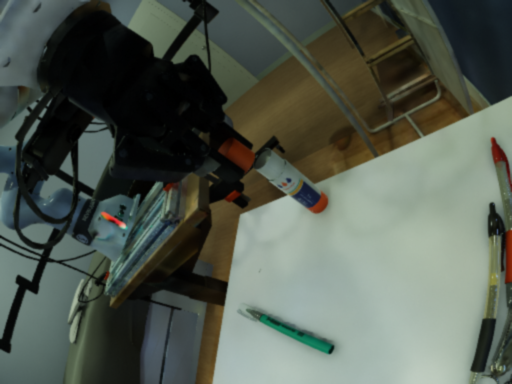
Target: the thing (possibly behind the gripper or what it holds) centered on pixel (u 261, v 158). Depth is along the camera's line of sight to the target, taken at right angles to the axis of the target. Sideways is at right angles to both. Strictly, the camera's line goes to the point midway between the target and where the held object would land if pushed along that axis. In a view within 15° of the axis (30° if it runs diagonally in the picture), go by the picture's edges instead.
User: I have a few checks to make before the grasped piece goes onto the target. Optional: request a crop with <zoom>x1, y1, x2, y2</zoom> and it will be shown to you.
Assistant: <zoom>200, 110, 300, 210</zoom>
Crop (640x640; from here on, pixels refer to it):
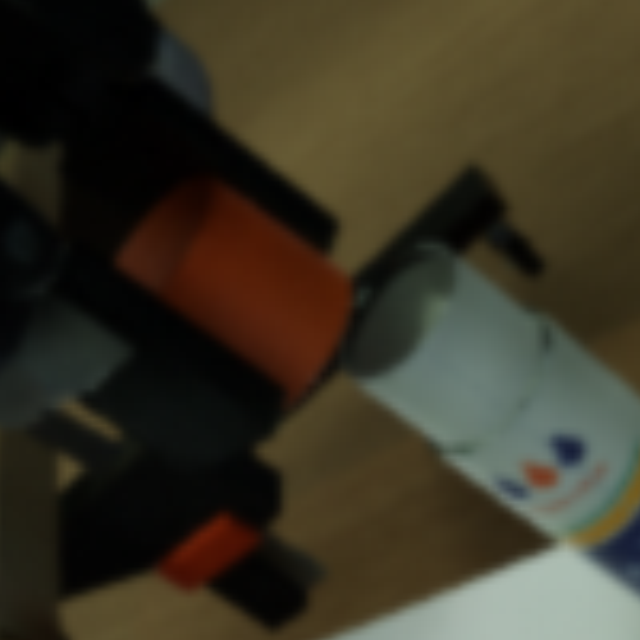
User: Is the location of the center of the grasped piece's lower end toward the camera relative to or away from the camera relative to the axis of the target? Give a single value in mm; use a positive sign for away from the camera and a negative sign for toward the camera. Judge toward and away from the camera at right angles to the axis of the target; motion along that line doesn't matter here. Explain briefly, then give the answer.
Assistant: Leading end at [288, 347], target at [396, 310]
Gap along the axis ≈ 10.3 mm
Pushed straight on, it lands at [339, 384]
Its miss has a component of 1.6 px away from the camera
Scale that way ≈ 3.25 px/mm
Offset = 1.6 / 3.25 = 0.5 mm
So: +0.5
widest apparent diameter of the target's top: 163 px
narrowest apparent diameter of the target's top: 78 px
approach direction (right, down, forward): [0.71, 0.46, 0.53]
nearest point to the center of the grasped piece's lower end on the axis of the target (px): [345, 272]
